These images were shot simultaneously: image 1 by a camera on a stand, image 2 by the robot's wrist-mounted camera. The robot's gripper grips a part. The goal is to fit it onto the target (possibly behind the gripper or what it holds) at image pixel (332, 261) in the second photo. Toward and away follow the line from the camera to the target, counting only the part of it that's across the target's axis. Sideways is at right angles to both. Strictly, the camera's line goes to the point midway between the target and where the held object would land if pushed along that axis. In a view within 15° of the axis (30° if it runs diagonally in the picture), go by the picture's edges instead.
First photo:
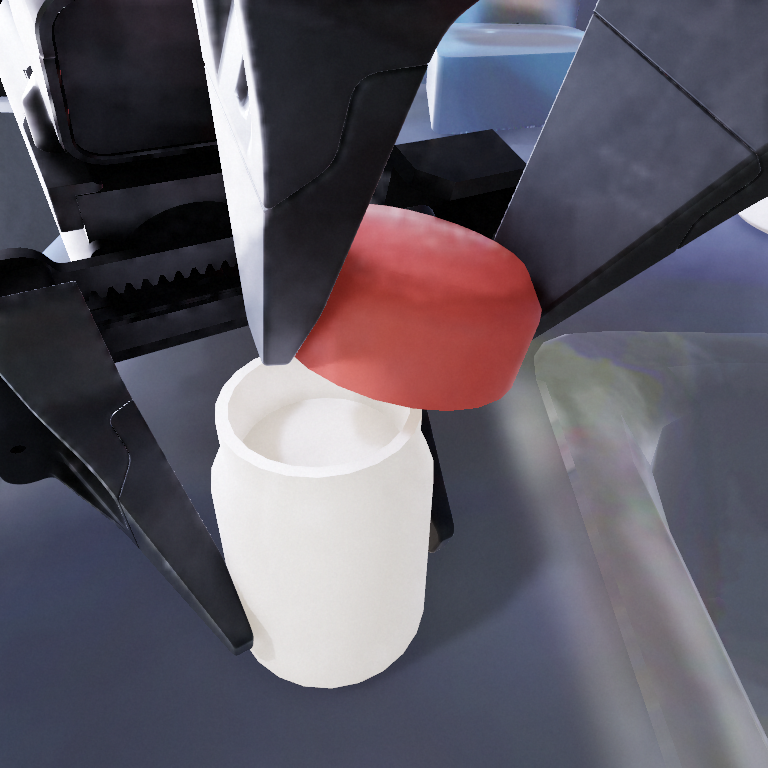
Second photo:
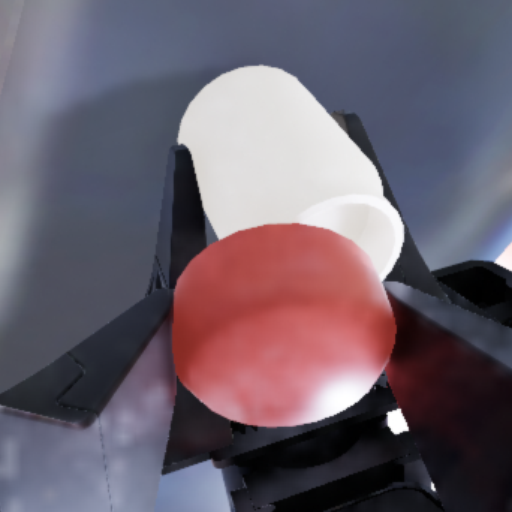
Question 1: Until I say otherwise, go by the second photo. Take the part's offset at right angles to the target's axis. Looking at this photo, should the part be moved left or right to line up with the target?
It should be moved right.
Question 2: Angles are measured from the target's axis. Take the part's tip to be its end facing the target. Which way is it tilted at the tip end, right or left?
right
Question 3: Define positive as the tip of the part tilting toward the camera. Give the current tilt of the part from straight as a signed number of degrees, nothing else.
-6.3
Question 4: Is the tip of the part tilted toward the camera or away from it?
away
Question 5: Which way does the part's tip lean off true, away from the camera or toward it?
Away
